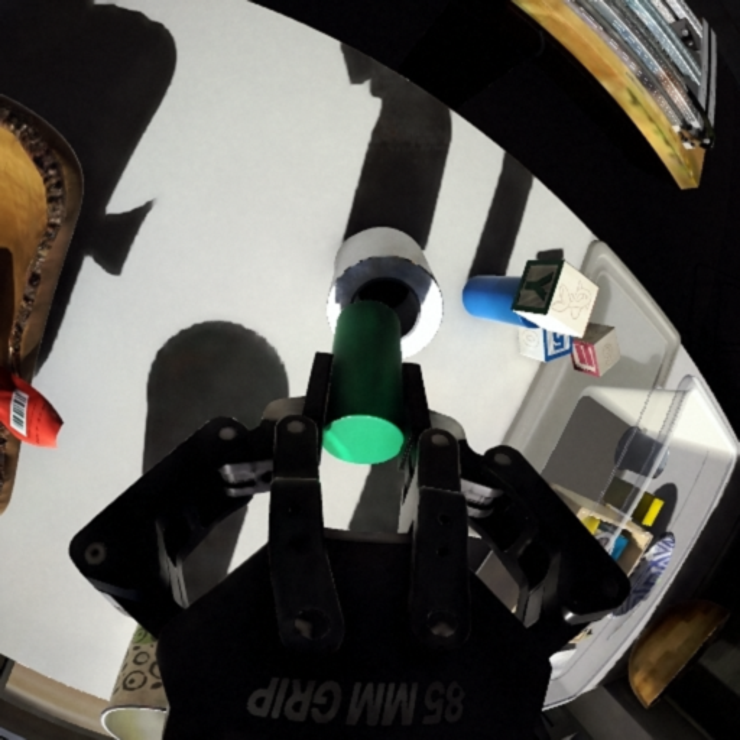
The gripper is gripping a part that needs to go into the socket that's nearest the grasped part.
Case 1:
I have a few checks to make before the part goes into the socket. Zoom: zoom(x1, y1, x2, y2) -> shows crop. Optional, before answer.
zoom(210, 210, 480, 480)
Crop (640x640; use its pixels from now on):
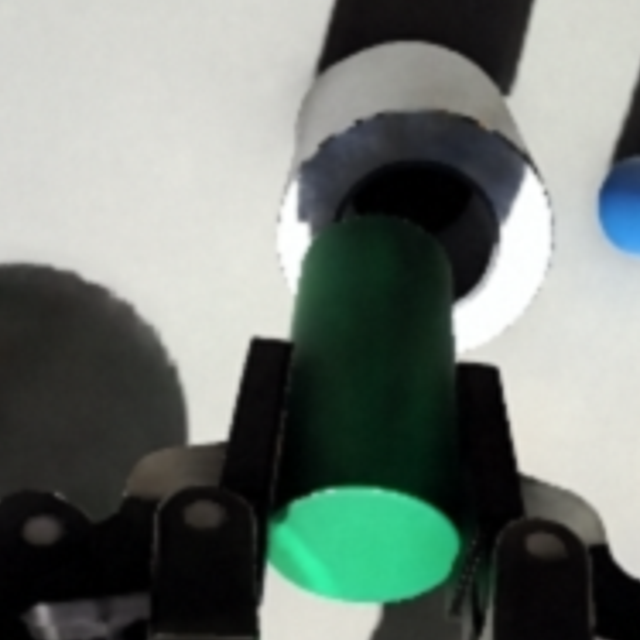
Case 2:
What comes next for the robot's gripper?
Tilt the part's back end 3° right and 11° towards the camera, pivoting on its leading end. Move the part 7.9 mm right and 4.3 mm towards the camera. Then guide it straight in.
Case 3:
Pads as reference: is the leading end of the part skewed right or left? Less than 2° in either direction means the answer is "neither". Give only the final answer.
neither
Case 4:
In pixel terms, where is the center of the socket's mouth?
(416, 243)
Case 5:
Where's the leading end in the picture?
(375, 278)
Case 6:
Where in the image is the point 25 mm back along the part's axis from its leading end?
(369, 371)
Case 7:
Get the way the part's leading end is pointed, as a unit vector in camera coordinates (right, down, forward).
[0.03, -0.70, 0.71]
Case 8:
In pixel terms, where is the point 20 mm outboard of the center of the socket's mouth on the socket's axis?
(420, 292)
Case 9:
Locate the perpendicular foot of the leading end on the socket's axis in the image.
(417, 255)
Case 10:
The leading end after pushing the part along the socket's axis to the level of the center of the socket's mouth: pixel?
(375, 264)
